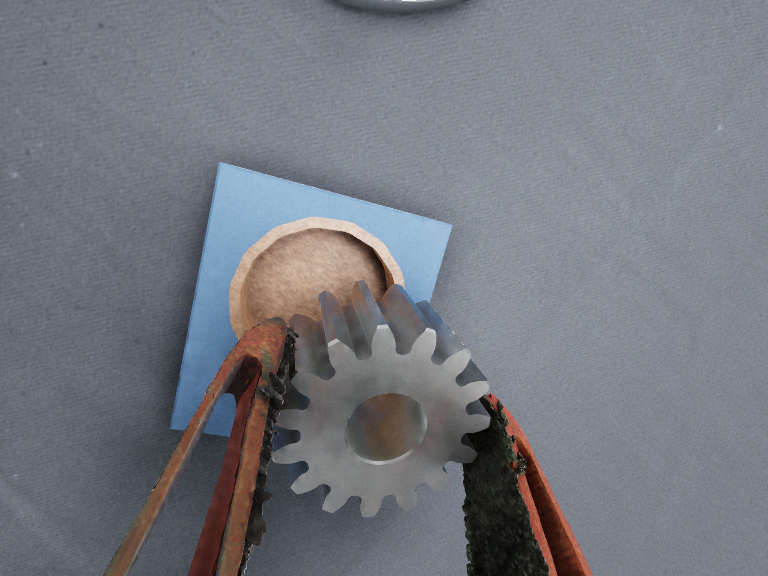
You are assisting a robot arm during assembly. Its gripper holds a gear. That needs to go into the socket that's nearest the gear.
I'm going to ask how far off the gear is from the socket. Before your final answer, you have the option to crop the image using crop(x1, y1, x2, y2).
crop(150, 160, 480, 490)
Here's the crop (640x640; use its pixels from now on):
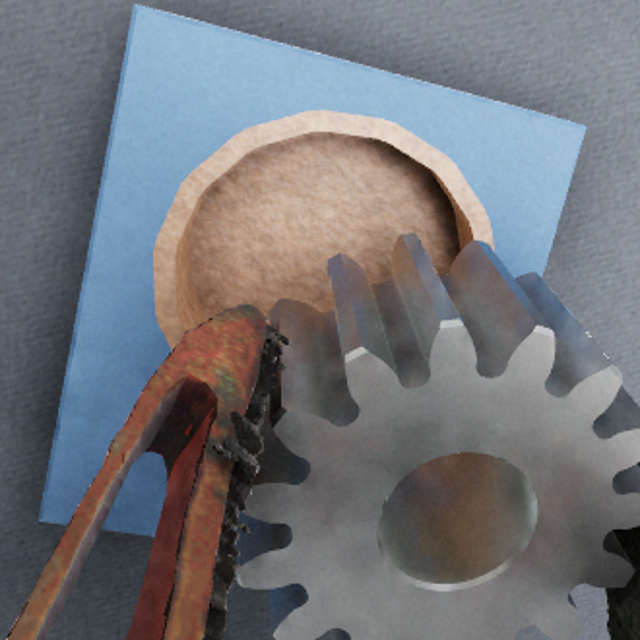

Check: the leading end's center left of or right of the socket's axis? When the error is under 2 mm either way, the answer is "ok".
right

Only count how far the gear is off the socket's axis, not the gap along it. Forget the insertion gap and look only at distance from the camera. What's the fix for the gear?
Move it toward the camera.

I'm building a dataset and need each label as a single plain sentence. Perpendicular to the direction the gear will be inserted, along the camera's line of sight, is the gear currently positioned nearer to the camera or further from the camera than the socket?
It is positioned further from the camera.

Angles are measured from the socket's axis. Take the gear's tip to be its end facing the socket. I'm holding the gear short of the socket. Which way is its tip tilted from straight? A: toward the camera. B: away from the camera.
A

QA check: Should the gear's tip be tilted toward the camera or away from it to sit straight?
The tip should be tilted 6° away from the camera.

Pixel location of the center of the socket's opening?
[331, 283]

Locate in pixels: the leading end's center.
[416, 394]

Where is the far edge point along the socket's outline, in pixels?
[363, 418]

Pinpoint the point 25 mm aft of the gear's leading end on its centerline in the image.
[458, 522]

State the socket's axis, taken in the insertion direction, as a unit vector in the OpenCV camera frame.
[-0.17, -0.23, 0.96]

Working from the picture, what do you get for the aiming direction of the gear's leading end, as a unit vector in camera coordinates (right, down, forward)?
[-0.20, -0.33, 0.92]

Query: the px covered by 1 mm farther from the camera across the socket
6.8

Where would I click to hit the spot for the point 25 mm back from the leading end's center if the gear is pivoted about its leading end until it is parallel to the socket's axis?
[449, 500]

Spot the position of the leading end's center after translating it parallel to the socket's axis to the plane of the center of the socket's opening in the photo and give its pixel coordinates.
[398, 339]
